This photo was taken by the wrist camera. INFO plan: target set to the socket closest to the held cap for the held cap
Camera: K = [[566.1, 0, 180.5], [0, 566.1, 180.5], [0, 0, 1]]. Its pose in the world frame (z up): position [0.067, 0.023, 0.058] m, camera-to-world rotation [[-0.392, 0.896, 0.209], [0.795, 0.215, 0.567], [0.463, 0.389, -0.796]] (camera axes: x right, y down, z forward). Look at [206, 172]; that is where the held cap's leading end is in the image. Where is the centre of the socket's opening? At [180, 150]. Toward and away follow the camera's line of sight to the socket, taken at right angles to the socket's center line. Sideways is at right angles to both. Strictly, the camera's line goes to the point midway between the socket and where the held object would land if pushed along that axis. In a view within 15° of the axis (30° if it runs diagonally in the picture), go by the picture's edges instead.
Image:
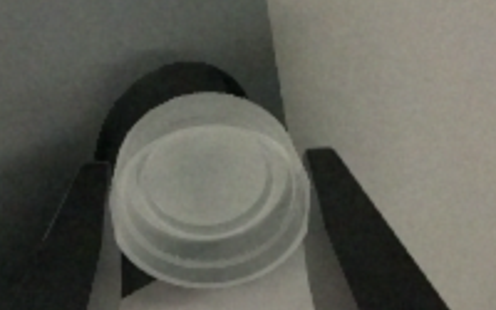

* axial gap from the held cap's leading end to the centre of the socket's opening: 10 mm
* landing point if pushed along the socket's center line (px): [176, 150]
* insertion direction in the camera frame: [-0.46, -0.39, 0.80]

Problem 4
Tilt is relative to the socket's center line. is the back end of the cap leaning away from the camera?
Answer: no

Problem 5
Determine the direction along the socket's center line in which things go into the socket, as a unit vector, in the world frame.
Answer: [0.00, 0.00, -1.00]

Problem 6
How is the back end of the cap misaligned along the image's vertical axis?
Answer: Tilted down

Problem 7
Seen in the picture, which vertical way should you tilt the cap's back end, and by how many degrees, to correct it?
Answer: Up, 23.9°

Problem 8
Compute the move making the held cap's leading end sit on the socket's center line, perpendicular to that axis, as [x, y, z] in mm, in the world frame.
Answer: [-0.1, 0.7, 0.0]

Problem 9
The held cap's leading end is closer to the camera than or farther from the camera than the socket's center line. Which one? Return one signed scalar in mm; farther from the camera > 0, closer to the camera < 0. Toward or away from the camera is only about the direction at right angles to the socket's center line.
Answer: -1
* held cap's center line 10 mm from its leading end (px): [209, 208]
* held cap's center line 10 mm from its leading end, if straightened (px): [239, 197]
